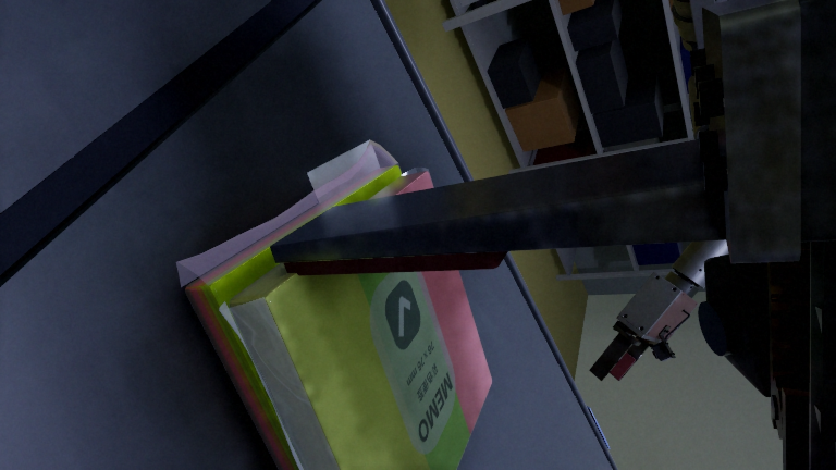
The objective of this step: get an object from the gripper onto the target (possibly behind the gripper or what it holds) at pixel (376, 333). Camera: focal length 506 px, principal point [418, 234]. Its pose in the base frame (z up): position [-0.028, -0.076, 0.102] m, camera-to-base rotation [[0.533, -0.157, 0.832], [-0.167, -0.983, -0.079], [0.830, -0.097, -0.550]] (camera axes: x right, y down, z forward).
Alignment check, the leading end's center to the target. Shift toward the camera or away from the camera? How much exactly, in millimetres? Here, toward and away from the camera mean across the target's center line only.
away, 3.7 mm
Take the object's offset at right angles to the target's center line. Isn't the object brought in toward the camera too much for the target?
Yes
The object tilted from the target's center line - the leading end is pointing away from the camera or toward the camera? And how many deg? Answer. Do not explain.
toward, 5°
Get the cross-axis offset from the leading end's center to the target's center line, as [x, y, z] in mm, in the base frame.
[5.6, 4.4, 0.0]
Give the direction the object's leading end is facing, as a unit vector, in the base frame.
[-0.10, -0.02, -0.99]
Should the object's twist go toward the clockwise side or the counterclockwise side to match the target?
counterclockwise
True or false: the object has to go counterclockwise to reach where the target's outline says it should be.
True.
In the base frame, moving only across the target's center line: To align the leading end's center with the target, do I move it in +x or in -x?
+x
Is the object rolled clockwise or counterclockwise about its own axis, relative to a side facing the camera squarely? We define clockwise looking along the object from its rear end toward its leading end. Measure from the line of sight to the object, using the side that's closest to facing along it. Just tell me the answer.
counterclockwise
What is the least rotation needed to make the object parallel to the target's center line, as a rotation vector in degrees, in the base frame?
[1, -6, 0]
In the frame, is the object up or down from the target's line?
It's down from the line in the frame.
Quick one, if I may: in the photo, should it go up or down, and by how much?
Up, 6.1 mm
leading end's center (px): [385, 356]
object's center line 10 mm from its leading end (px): [418, 355]
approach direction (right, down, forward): [-0.83, 0.10, 0.55]
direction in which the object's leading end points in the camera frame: [-0.88, 0.13, 0.46]
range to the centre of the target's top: 14.7 cm
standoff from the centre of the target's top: 6.5 mm
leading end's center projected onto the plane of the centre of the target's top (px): [366, 355]
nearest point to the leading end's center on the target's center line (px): [394, 333]
